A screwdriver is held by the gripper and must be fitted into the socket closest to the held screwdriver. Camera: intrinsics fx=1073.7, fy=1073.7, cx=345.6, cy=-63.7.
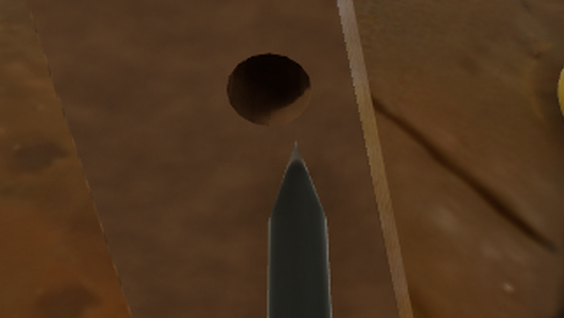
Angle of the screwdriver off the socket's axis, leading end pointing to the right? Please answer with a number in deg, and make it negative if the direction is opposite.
-3

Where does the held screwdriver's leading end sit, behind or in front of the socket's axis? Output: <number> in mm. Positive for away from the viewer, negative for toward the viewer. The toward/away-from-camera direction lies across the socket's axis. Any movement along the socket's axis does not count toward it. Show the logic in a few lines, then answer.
Leading end at (295, 140), socket at (269, 90)
Gap along the axis ≈ 12.9 mm
Pushed straight in, it lands at (298, 79)
Its miss has a component of 12.3 px toward the viewer
Scale that way ≈ 6.91 px/mm
Offset = 12.3 / 6.91 = 1.8 mm
So: -1.8

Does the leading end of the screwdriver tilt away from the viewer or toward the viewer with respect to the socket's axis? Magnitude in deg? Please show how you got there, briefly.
Leading end at (295, 140)
20 mm back along its center line: (299, 285)
If it were straight, that would be at (291, 262)
The difference has a component of 23.8 px away from the viewer
At about 8.15 px/mm, that's 23.8 / 8.15 = 2.9 mm
Its back end leans asin(2.9 / 20) = 8° that way, so its leading end points toward the viewer
So: 8 deg toward
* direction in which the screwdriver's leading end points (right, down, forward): [-0.06, -0.54, 0.84]
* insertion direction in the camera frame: [-0.02, -0.41, 0.91]
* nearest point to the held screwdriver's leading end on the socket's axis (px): (264, 152)
